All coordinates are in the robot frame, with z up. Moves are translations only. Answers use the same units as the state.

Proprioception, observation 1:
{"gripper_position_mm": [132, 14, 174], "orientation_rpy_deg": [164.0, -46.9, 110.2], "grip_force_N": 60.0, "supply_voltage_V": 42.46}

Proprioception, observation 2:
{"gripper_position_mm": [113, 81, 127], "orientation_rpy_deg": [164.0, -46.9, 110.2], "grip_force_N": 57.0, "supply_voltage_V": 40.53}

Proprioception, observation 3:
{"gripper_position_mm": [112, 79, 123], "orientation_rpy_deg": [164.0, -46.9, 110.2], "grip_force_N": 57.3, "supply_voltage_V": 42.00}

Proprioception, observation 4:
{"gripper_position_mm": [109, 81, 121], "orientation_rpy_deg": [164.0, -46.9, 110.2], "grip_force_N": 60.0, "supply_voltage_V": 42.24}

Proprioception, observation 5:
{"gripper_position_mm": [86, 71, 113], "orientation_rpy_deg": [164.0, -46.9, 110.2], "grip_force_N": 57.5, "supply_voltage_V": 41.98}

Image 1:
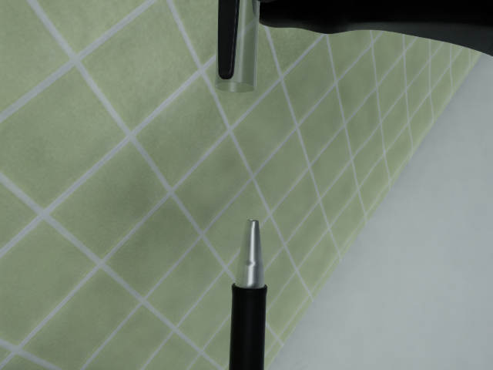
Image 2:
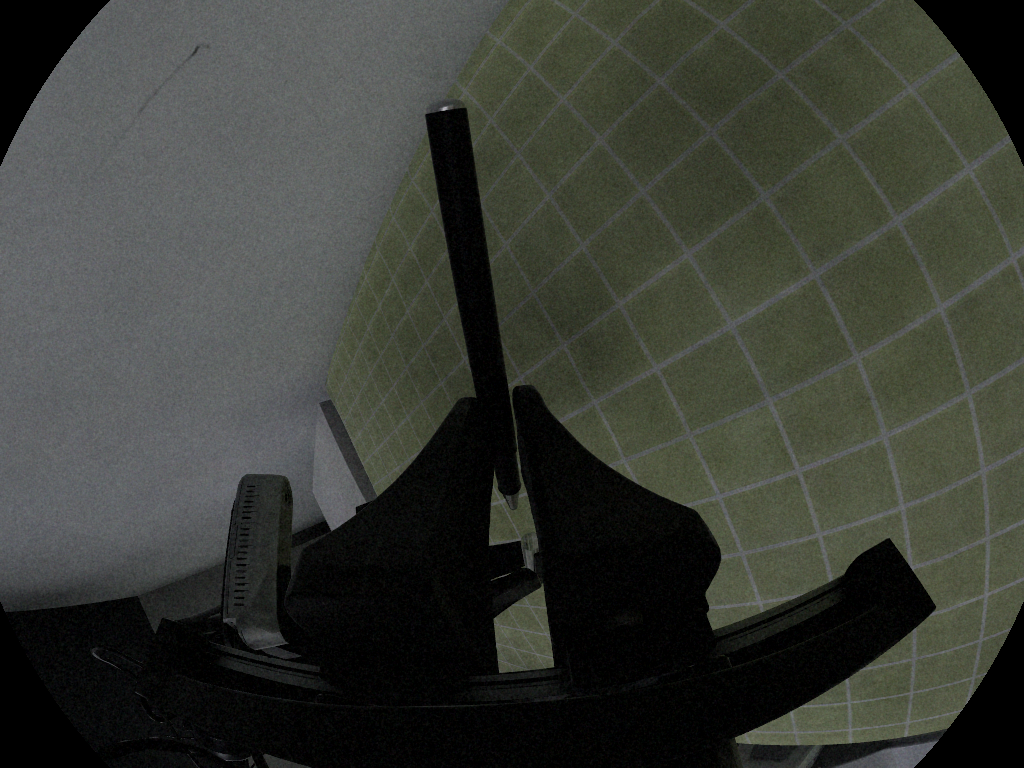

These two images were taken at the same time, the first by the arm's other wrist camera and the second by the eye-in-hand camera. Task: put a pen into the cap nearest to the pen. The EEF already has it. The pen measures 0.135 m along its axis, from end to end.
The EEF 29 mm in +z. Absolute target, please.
[86, 71, 142]

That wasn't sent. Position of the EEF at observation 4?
[109, 81, 121]

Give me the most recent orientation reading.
[164.0, -46.9, 110.2]
